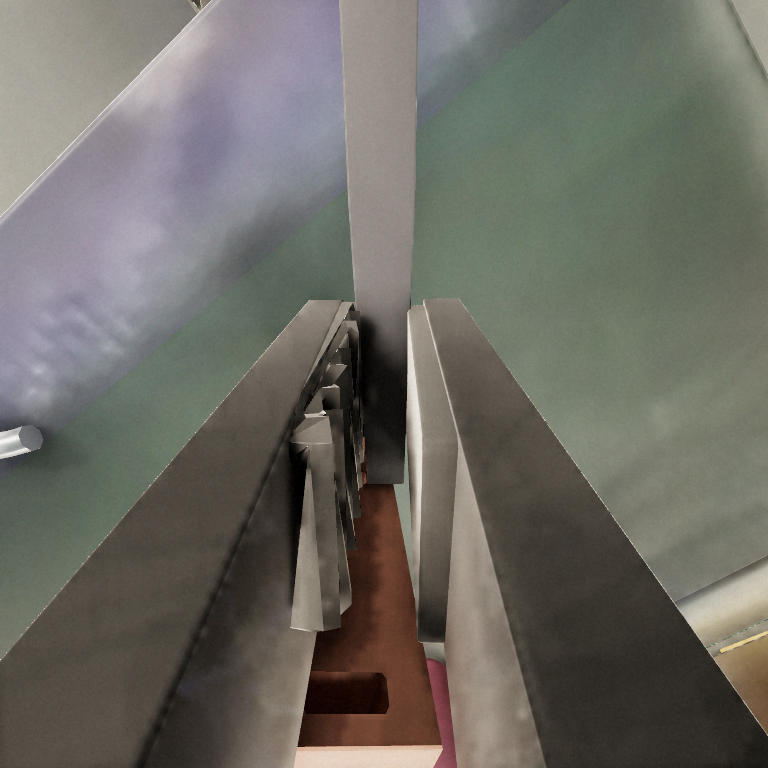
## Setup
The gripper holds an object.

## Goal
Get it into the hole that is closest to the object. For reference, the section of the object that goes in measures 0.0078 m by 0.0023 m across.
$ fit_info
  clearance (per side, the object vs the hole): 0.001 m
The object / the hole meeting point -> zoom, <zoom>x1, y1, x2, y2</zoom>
<zoom>300, 320, 540, 560</zoom>
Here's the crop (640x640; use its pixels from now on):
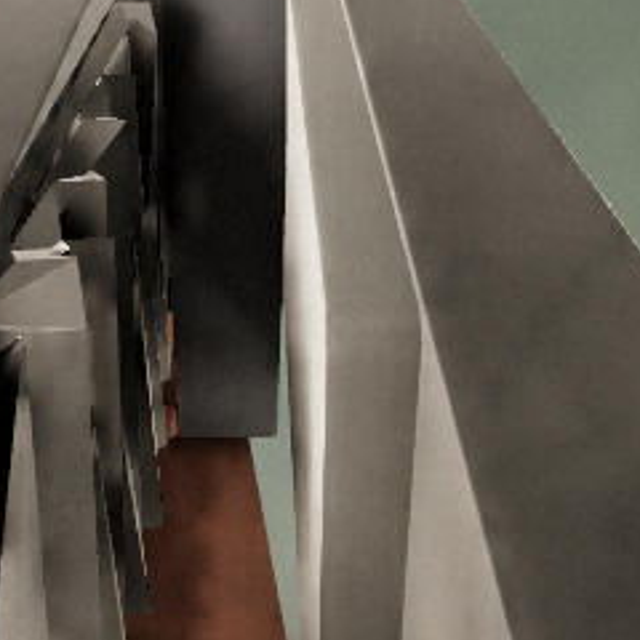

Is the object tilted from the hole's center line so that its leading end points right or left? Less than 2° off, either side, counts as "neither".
Right

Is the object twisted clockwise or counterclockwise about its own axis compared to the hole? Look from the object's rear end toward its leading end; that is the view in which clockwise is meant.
Clockwise

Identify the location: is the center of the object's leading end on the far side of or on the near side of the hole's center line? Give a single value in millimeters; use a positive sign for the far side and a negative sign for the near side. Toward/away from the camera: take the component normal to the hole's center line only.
-0.9

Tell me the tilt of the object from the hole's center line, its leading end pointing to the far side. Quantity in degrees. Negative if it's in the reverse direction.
-12
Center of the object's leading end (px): (228, 431)
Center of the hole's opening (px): (110, 412)
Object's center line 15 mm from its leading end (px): (226, 230)
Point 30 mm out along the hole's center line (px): (192, 31)
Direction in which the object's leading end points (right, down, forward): [0.01, 0.98, 0.20]
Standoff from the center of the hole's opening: 1.5 mm
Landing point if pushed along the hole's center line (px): (223, 447)
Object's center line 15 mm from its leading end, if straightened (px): (276, 254)
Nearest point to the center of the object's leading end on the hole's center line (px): (114, 395)
